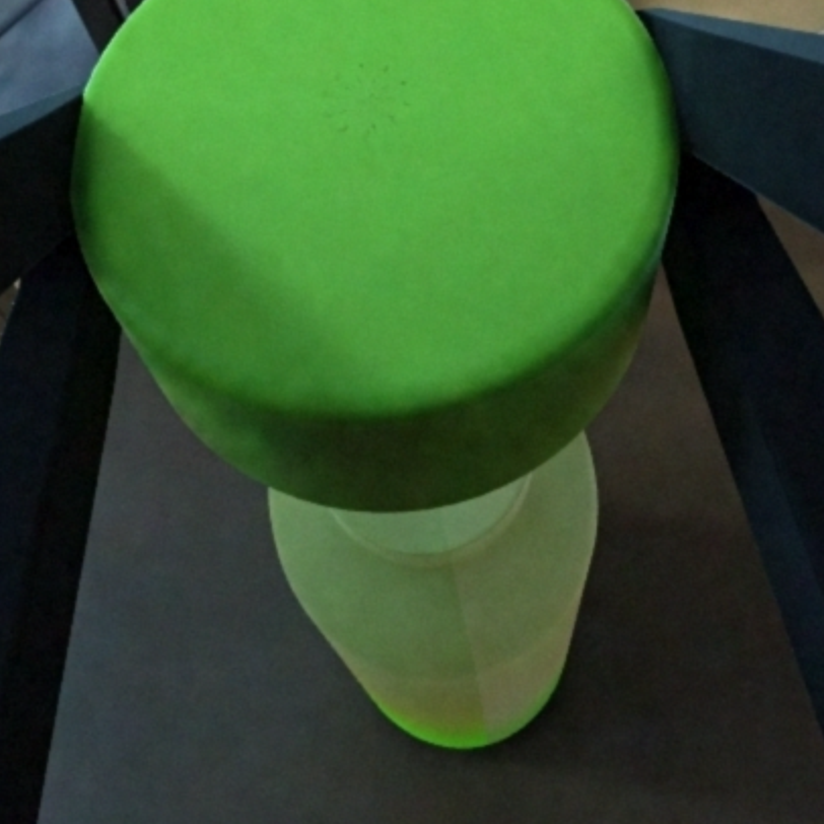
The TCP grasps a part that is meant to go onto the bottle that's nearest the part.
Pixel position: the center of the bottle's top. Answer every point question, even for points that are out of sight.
(419,426)

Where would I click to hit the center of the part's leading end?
(387,236)

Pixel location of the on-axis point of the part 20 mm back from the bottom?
(367,114)

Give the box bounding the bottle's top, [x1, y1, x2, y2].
[306, 314, 534, 555]

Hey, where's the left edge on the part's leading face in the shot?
(138,248)

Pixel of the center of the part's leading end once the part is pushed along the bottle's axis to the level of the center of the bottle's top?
(440,510)

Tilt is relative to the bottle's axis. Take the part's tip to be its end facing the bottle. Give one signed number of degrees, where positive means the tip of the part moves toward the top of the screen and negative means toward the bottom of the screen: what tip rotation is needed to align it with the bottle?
2.7

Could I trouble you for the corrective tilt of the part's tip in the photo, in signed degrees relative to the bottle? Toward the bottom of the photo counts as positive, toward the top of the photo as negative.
-2.7°

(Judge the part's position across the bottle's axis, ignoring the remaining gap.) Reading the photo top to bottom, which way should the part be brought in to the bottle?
Toward the top

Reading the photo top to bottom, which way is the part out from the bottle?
Toward the bottom

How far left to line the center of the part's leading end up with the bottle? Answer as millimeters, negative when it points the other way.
3.1

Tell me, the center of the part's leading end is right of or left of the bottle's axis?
right
